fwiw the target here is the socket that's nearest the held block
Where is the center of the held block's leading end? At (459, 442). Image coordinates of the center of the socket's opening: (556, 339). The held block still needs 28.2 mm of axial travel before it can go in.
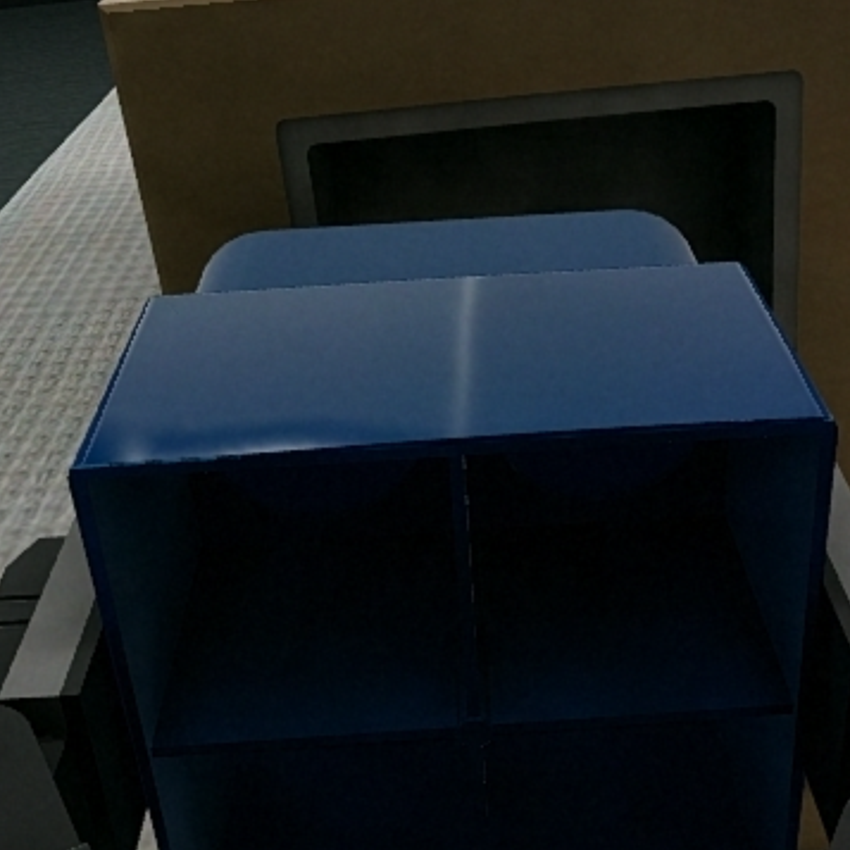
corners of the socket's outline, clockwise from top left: (305, 144), (775, 98), (769, 505), (368, 544)
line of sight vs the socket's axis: 24 degrees
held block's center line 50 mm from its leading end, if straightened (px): (470, 678)
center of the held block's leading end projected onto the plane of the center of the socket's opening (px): (455, 352)
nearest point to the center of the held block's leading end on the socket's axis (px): (574, 426)
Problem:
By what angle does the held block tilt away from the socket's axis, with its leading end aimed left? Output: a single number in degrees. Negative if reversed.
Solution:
0
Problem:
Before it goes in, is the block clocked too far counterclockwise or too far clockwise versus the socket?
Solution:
clockwise
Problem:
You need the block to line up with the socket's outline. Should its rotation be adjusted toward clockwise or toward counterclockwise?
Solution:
It should be adjusted toward counterclockwise.
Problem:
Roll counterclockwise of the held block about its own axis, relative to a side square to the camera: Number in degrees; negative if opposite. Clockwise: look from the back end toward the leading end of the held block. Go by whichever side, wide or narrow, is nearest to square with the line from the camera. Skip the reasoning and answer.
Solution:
1
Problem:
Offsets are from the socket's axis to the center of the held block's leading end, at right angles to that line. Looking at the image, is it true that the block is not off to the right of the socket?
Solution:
Yes
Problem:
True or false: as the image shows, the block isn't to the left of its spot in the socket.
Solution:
False
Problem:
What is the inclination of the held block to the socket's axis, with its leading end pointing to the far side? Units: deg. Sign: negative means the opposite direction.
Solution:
-1
